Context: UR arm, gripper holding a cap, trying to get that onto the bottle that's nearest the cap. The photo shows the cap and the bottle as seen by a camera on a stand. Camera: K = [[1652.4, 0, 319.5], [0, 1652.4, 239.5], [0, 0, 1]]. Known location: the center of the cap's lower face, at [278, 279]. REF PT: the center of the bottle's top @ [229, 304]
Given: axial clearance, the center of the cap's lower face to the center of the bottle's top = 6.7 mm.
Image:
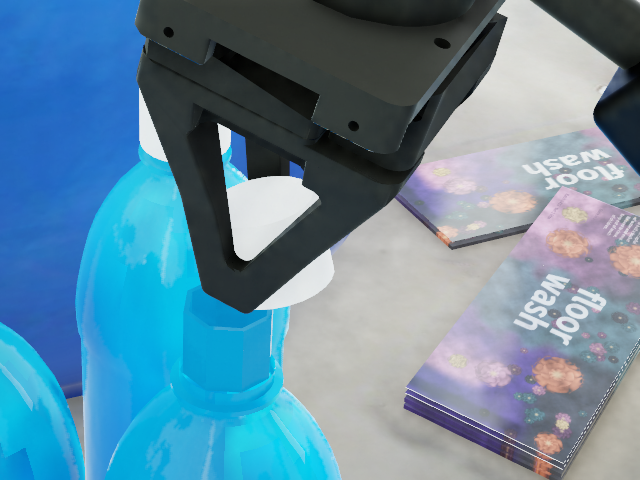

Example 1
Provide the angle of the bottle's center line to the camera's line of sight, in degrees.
54
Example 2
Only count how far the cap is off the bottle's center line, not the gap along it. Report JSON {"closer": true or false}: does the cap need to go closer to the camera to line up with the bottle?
{"closer": true}
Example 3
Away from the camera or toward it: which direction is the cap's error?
Away from the camera.
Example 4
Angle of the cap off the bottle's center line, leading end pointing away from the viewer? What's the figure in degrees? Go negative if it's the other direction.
-6
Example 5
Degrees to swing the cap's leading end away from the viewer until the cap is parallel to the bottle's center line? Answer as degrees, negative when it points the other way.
6
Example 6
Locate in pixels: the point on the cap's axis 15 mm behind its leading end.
[267, 231]
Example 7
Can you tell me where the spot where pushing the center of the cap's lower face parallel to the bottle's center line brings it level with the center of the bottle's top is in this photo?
[277, 299]
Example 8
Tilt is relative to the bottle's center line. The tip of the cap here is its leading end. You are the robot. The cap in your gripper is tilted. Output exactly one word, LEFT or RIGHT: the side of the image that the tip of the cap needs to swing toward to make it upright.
LEFT
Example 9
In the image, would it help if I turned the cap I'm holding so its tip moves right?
No
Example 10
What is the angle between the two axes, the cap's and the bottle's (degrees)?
15
